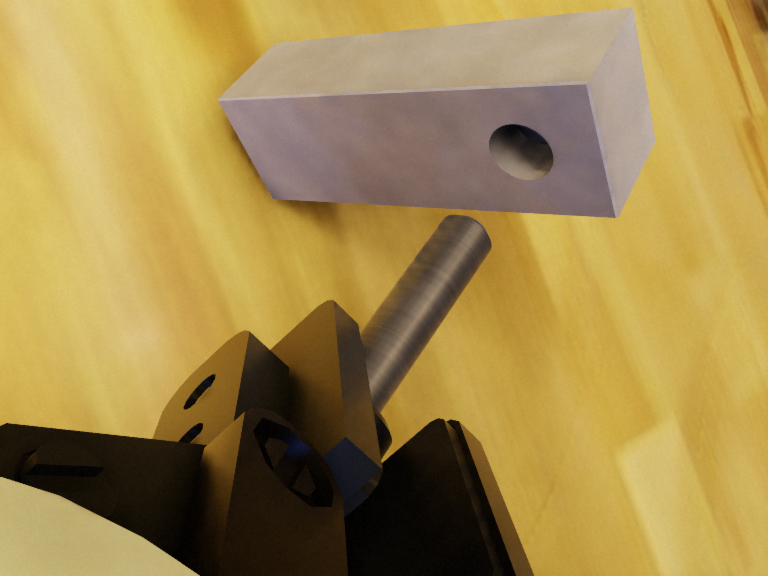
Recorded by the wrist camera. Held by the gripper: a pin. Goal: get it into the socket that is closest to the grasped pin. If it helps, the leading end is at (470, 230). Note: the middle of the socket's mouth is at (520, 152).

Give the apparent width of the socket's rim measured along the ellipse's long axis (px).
69 px
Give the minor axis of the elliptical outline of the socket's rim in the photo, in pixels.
50 px
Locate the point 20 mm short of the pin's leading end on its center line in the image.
(412, 312)
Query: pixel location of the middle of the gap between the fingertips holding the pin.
(329, 435)
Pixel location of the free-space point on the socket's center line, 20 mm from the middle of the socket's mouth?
(476, 223)
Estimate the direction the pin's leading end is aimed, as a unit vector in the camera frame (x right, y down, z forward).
[0.53, -0.71, 0.46]
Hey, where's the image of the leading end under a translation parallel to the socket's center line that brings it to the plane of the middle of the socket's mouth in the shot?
(512, 164)
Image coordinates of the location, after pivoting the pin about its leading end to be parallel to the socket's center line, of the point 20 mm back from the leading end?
(419, 310)
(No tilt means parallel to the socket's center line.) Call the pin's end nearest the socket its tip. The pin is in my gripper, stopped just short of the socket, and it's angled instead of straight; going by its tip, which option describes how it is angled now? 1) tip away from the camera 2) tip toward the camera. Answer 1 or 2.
2
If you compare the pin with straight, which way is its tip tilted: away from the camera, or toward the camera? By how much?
Toward the camera, 5 degrees
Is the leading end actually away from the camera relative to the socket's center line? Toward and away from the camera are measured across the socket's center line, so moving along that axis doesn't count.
yes
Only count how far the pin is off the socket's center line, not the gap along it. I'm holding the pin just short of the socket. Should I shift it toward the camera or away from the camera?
I should shift it toward the camera.
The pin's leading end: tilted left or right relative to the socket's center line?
right
